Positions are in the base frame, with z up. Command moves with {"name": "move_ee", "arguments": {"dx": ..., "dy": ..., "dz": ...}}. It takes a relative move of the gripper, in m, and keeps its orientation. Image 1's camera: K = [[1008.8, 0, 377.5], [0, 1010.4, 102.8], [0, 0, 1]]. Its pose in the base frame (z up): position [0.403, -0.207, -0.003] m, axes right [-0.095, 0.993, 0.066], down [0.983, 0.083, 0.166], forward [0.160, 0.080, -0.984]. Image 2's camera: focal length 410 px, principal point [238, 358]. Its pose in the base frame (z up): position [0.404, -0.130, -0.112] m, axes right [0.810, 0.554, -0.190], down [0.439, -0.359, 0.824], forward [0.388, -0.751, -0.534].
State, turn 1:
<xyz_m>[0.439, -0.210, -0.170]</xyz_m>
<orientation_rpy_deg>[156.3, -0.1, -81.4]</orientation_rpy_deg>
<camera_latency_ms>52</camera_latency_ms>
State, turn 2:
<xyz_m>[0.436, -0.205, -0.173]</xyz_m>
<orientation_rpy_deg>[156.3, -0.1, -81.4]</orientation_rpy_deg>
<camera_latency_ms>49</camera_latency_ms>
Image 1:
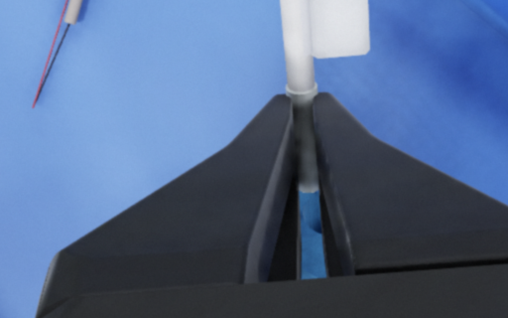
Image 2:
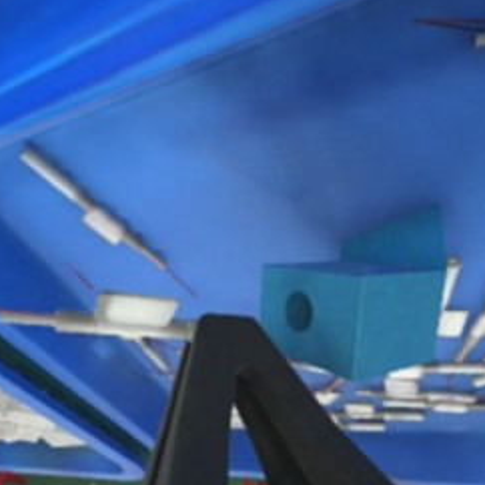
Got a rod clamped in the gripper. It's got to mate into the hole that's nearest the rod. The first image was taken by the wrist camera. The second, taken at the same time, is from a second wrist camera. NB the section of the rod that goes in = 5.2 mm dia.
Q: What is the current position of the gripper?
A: [0.436, -0.205, -0.173]
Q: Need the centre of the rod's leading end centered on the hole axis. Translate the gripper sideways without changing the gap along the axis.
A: {"name": "move_ee", "arguments": {"dx": -0.003, "dy": 0.004, "dz": -0.003}}
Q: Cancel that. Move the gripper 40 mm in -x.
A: {"name": "move_ee", "arguments": {"dx": -0.040, "dy": 0.000, "dz": 0.000}}
